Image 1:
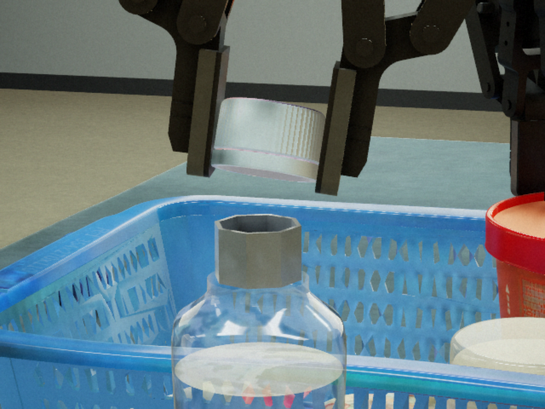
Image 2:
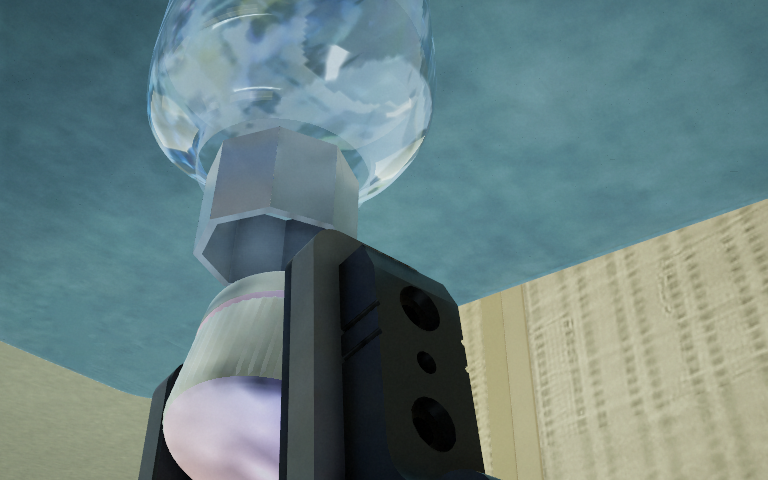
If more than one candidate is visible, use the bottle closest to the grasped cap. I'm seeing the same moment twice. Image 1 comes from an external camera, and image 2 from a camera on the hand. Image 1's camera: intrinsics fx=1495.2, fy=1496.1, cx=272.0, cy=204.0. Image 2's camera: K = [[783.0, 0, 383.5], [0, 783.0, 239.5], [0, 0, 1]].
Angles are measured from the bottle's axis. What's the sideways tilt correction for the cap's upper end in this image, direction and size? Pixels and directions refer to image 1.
Left, 9°
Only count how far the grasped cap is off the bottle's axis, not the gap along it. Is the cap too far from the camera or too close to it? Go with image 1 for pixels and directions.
Too close to the camera, by 5.8 mm.
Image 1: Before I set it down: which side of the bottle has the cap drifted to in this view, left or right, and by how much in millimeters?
Right, 2.1 millimeters
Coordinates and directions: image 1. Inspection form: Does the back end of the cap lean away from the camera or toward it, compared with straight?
The back end leans 16° away from the camera.
